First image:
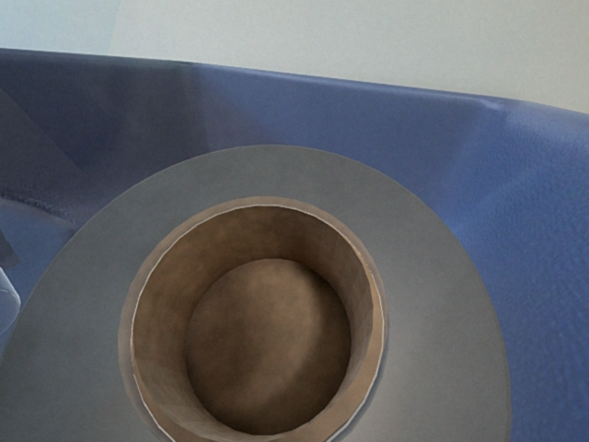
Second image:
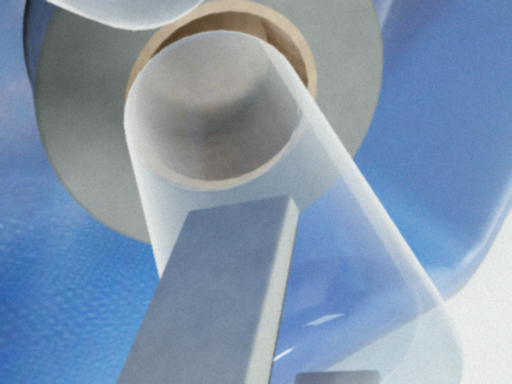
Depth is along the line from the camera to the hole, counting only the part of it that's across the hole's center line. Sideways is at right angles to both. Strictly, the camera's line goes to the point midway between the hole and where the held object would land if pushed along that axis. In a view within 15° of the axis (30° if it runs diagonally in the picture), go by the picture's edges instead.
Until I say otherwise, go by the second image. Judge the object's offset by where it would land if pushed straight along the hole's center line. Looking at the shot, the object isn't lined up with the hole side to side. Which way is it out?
Left

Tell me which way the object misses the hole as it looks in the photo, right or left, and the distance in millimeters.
Left, 5.5 millimeters

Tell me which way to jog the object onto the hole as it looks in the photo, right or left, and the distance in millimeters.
Right, 5.5 millimeters

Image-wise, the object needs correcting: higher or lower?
Higher

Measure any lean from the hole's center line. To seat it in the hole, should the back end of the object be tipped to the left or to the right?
right

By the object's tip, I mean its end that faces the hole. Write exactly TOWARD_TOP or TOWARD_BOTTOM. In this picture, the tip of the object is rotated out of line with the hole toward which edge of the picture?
TOWARD_TOP

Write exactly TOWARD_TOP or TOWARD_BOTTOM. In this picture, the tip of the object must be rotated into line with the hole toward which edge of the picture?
TOWARD_BOTTOM

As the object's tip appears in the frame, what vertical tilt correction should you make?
Tip tilted down
